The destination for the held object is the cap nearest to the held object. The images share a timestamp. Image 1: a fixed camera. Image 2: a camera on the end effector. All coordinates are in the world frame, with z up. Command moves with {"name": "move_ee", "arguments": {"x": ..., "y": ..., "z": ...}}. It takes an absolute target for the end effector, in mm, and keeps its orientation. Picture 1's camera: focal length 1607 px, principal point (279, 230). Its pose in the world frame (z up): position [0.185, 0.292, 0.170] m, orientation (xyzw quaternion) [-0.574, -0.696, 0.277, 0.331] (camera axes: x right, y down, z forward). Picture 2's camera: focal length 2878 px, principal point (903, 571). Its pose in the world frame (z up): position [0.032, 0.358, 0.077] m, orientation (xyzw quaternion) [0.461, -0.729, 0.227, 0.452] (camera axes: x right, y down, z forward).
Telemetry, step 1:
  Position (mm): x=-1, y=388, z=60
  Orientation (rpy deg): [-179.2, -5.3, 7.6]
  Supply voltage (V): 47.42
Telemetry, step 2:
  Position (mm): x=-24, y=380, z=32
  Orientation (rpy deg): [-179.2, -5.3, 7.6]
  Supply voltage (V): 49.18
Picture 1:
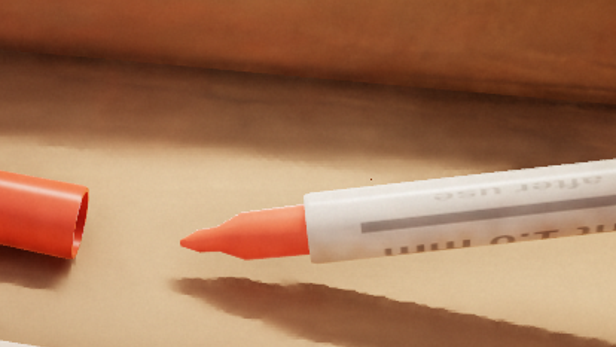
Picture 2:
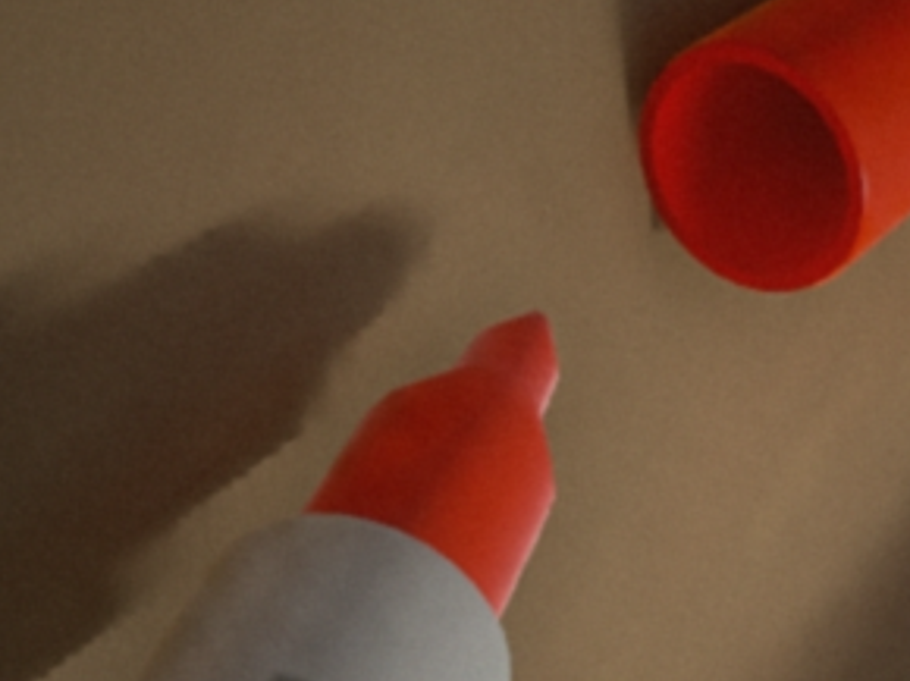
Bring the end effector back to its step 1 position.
{"name": "move_ee", "arguments": {"x": -1, "y": 388, "z": 60}}
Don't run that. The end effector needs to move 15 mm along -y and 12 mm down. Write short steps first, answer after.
Now at x=-24, y=380, z=32
Move by x=0, y=-15, z=-12
x: -24 + 0 = -24
y: 380 - 15 = 365
z: 32 - 12 = 20
Final answer: {"name": "move_ee", "arguments": {"x": -24, "y": 365, "z": 20}}
